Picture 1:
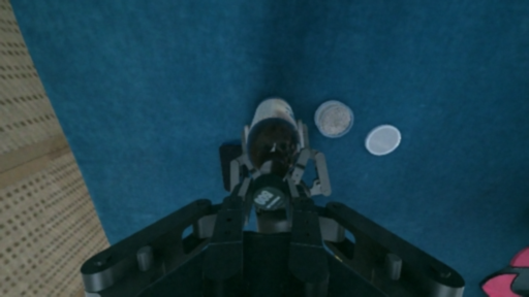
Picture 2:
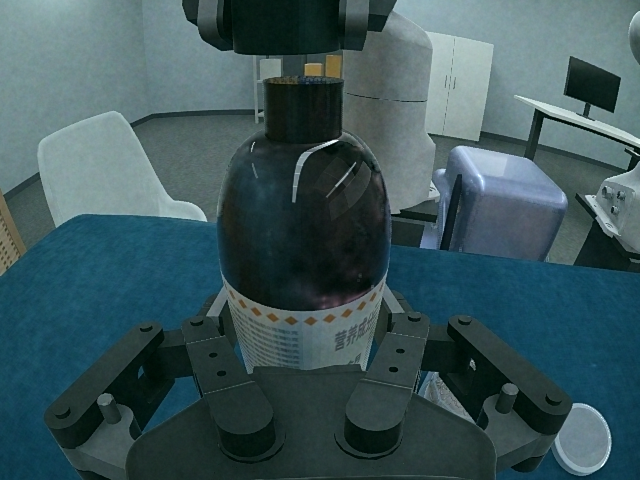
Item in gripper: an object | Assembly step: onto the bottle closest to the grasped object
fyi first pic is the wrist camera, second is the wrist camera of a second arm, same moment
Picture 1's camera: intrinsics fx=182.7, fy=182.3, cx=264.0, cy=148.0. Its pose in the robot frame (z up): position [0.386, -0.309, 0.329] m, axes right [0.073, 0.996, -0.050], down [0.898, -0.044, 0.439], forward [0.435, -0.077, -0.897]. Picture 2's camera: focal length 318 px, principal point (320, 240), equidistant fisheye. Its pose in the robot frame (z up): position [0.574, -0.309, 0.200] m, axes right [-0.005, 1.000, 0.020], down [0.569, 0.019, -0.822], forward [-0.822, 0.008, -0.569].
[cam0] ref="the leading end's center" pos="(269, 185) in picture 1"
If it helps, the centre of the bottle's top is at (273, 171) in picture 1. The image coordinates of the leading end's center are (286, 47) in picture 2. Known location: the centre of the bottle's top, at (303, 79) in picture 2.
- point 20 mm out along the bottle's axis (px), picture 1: (273, 185)
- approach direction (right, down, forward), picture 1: [0.05, -0.44, 0.90]
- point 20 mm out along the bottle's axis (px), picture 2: (304, 13)
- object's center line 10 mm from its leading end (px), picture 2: (286, 12)
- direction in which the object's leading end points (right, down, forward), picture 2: [-0.02, 0.74, 0.67]
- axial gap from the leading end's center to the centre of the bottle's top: 10 mm
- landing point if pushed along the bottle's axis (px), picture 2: (287, 81)
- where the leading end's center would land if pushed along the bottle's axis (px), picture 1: (269, 179)
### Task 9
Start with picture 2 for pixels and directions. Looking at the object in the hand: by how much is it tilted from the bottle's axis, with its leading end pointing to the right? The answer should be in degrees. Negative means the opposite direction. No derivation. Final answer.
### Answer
0
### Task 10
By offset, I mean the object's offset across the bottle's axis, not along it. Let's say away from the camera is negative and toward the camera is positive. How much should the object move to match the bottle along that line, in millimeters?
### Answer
-7 mm
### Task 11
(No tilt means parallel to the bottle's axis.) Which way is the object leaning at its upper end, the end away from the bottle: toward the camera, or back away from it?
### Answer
Toward the camera
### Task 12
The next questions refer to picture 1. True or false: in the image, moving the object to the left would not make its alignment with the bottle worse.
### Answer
False
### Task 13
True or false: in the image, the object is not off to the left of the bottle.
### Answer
False
